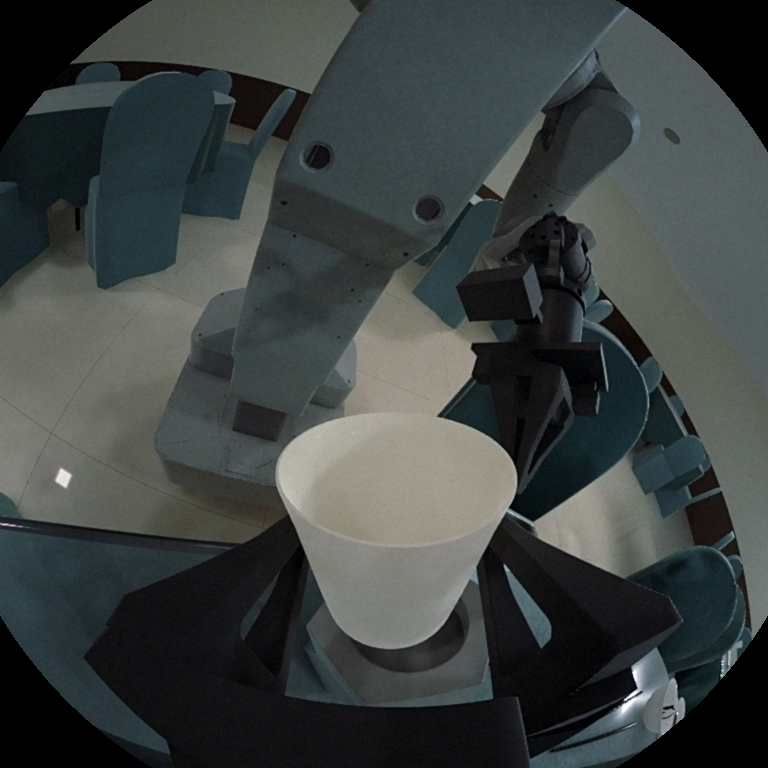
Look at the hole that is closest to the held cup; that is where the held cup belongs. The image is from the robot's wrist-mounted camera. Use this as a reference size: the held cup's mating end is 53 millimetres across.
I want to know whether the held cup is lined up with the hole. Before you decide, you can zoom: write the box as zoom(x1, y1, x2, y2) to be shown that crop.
zoom(280, 370, 640, 730)
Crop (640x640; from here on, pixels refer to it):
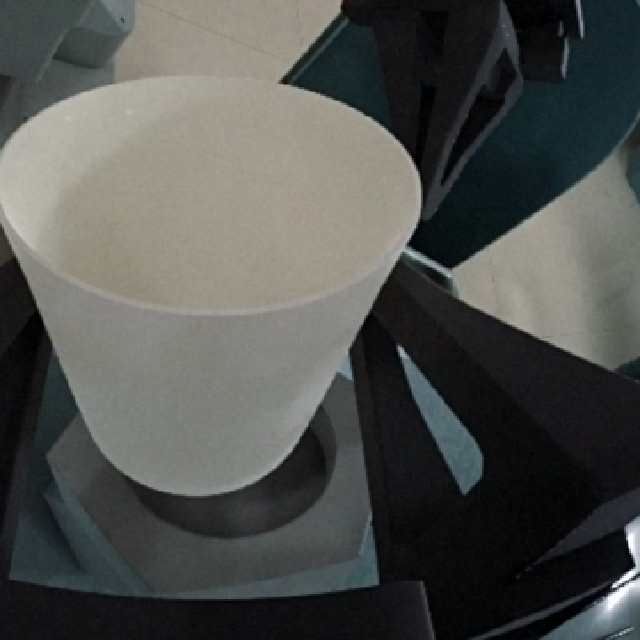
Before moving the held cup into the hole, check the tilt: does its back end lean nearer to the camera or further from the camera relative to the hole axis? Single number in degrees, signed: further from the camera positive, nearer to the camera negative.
0
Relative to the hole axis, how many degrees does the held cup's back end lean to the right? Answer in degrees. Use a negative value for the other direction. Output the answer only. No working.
0
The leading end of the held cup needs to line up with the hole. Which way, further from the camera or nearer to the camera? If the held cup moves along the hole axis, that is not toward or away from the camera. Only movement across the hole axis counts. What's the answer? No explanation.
further
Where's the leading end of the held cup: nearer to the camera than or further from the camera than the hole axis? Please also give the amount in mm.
4 mm nearer
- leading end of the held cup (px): [195, 408]
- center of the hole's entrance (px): [228, 442]
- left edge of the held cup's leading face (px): [92, 395]
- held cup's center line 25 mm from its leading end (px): [198, 345]
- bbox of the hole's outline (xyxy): [118, 362, 336, 538]
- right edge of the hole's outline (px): [336, 444]
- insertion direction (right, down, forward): [-0.01, 0.95, 0.31]
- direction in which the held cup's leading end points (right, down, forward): [-0.02, 0.95, 0.30]
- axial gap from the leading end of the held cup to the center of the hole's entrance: 24 mm
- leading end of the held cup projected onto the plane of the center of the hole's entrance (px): [193, 452]
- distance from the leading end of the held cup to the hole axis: 10 mm
